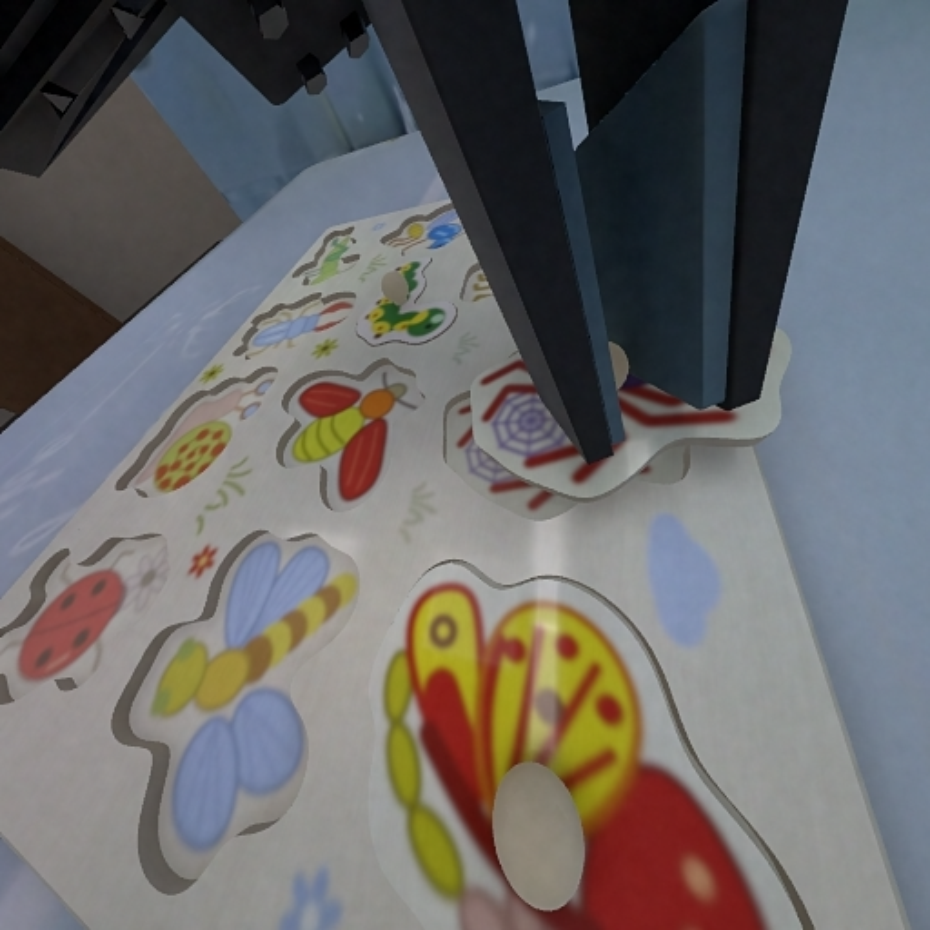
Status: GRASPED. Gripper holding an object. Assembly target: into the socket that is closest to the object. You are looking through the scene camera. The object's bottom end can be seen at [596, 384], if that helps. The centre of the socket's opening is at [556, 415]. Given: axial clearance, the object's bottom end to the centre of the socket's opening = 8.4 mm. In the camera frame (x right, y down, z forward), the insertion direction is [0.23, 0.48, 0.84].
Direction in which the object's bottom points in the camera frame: [0.38, 0.42, 0.82]
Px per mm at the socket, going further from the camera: 2.8
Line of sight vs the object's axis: 39.8°
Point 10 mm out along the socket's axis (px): [558, 390]
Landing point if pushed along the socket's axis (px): [591, 406]
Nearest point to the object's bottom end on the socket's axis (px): [557, 394]
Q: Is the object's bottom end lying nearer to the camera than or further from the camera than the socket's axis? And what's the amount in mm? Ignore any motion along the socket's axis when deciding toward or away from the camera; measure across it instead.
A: 4 mm further
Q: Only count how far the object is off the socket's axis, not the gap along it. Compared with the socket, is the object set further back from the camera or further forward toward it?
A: Further back
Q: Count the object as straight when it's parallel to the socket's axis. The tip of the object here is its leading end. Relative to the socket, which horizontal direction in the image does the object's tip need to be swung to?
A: Left
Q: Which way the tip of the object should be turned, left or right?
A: It should be turned to the left.
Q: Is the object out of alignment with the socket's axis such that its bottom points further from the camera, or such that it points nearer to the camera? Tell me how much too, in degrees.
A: 5.3° further
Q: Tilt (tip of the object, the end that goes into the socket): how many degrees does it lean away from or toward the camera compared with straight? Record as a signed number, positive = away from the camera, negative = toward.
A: 5.3°
